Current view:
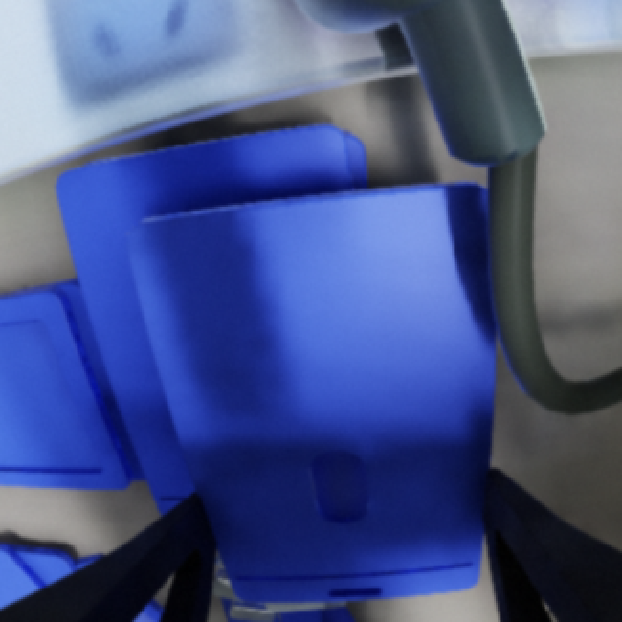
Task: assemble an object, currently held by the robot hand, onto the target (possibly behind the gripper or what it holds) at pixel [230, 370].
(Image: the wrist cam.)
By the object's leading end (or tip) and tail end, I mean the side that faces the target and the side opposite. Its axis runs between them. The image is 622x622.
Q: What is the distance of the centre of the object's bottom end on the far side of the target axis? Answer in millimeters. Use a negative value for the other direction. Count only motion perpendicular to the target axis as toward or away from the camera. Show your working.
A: Leading end at [335, 443], target at [230, 370]
Gap along the axis ≈ 16.9 mm
Pushed straight on, it lands at [336, 402]
Its miss has a component of 11.9 px further from the camera
Scale that way ≈ 3.39 px/mm
Offset = 11.9 / 3.39 = 3.5 mm
Answer: 3.5
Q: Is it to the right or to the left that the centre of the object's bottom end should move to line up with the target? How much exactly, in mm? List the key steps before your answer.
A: Leading end at [335, 443], target at [230, 370]
Gap along the axis ≈ 16.9 mm
Pushed straight on, it lands at [336, 402]
Its miss has a component of 110.3 px to the right
Scale that way ≈ 4.03 px/mm
Offset = 110.3 / 4.03 = 27.4 mm
Answer: 27.4 mm left
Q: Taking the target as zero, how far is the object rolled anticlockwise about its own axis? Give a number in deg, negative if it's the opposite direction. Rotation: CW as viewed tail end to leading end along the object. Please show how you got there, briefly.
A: Across its leading end, its midline runs from [189, 450] to [488, 428]
Matched to the target, that would run from [189, 451] to [488, 427]
So it's rolled about 0°
Answer: 0
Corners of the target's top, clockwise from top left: [49, 173], [346, 120], [386, 518], [164, 526]
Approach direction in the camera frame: [0.03, -0.38, 0.93]
